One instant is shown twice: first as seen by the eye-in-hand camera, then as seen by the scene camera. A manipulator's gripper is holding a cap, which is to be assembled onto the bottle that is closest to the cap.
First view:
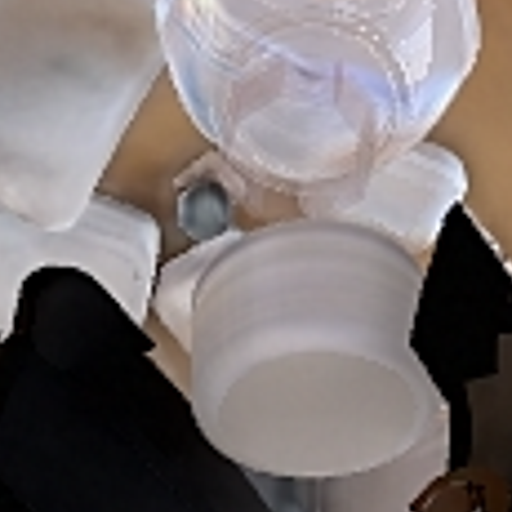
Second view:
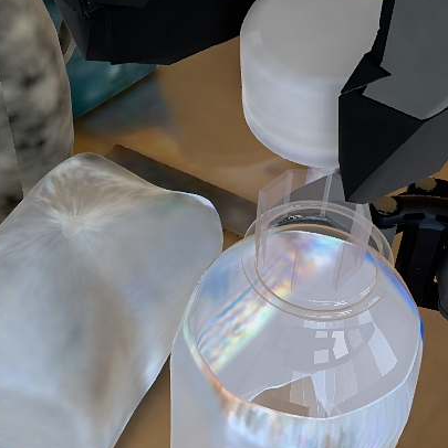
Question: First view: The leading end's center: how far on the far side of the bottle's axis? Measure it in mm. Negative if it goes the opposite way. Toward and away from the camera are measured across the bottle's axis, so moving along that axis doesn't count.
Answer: +2.1
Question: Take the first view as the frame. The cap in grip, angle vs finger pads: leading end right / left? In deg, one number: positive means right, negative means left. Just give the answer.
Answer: 0
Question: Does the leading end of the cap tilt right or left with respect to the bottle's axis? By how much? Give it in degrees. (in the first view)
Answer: 6 deg left
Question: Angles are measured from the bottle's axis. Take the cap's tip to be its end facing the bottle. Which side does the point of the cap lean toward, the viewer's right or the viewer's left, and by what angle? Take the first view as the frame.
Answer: The viewer's left, 6°
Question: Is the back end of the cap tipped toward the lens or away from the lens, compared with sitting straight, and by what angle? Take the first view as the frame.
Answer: Away from the lens, 8°
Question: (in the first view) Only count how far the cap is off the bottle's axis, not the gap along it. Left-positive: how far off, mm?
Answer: -3.9 mm
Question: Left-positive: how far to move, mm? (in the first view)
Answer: 3.9 mm
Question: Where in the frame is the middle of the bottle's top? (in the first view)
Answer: [295, 161]
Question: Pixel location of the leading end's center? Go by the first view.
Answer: [310, 304]
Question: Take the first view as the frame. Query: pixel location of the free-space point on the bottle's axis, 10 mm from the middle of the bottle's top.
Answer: [290, 198]
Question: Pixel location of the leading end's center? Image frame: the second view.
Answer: [328, 103]
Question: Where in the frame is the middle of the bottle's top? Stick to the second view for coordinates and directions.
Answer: [315, 207]
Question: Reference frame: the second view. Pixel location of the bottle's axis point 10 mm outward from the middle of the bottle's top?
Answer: [321, 172]
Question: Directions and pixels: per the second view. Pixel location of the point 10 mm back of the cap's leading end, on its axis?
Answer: [329, 61]
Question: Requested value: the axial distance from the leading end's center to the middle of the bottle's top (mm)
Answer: 30.5
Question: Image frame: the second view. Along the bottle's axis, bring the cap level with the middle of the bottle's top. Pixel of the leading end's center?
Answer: [308, 221]
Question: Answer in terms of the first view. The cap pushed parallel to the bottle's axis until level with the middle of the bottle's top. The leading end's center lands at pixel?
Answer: [320, 175]
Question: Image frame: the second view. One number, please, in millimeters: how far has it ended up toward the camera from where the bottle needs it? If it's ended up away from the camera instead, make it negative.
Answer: +4.4 mm
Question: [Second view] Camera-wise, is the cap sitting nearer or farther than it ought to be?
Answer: nearer
